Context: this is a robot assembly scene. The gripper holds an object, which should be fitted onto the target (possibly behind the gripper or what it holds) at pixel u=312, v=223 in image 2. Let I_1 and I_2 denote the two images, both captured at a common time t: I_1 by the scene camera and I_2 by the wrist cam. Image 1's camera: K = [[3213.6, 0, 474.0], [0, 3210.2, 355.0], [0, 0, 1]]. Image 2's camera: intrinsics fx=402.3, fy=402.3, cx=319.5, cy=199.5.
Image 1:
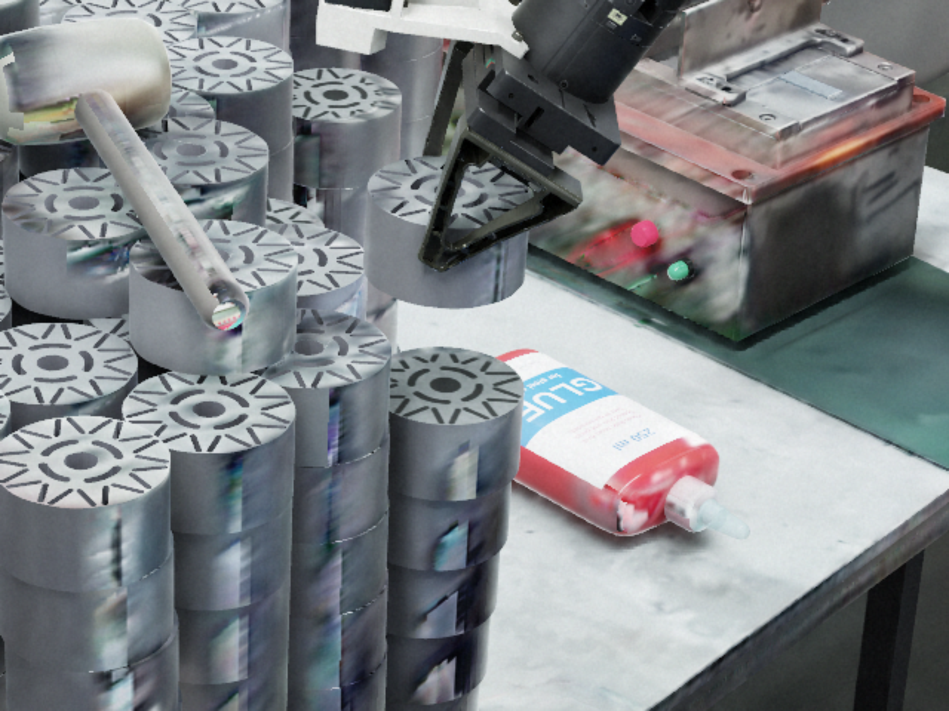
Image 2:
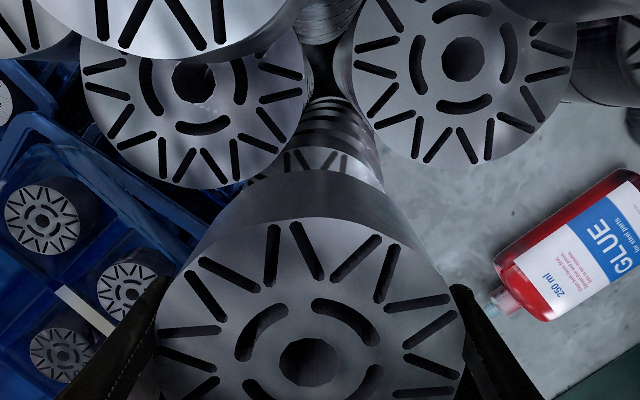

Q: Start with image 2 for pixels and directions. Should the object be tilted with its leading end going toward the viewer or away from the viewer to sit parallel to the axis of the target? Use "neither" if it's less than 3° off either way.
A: neither

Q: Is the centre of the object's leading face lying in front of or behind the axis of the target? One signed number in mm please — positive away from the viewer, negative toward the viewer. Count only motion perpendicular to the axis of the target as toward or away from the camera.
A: -3

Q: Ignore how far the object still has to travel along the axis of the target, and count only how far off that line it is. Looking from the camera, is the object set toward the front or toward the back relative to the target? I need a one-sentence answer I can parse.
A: It is set toward the front.

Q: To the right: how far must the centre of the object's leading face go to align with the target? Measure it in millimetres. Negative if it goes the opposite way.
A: 0
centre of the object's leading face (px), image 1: (443, 270)
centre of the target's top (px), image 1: (445, 384)
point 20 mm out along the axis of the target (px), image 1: (447, 347)
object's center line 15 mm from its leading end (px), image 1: (445, 241)
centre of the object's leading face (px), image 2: (312, 277)
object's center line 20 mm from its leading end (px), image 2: (311, 312)
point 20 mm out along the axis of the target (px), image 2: (312, 239)
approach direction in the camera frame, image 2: [0.00, -0.30, 0.95]
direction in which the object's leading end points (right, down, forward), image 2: [0.00, -0.32, 0.95]
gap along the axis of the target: 60 mm
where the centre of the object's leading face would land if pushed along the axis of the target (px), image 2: (314, 216)
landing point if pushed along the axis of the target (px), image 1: (438, 384)
